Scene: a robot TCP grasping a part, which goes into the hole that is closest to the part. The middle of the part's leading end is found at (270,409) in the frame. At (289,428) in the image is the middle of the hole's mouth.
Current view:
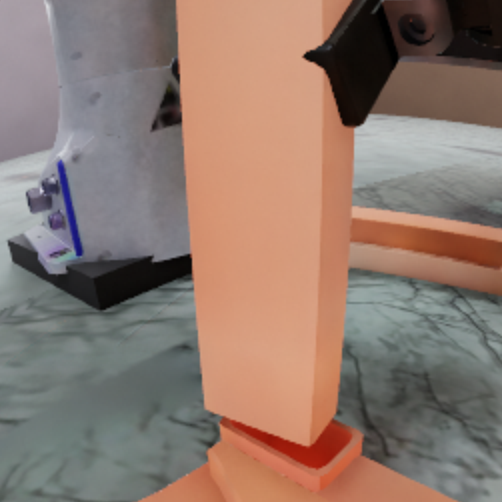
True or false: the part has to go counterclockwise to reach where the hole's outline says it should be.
False.
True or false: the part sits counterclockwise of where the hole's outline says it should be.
True.
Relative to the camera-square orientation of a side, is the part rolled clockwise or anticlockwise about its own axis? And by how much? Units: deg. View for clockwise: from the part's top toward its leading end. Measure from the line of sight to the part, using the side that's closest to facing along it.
29 deg clockwise
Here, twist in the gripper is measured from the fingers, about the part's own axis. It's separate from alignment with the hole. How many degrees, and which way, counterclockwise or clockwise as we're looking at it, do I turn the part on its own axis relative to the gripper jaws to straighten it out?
8 degrees clockwise
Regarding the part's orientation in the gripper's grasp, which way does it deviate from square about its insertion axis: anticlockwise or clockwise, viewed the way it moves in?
Anticlockwise
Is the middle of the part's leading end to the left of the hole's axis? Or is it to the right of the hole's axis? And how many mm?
6 mm left
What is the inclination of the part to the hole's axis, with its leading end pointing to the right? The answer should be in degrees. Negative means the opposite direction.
-2
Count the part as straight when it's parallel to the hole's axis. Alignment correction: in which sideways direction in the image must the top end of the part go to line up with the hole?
Left
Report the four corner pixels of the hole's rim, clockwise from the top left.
(224,421), (266,391), (358,434), (319,473)
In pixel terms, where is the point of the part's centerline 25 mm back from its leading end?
(270,336)
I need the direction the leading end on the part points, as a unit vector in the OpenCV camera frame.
[0.02, 0.84, 0.54]
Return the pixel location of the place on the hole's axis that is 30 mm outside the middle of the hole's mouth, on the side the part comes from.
(288,344)
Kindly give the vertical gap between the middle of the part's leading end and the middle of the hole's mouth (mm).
7
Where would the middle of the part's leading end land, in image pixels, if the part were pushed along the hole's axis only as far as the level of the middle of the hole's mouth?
(271,426)
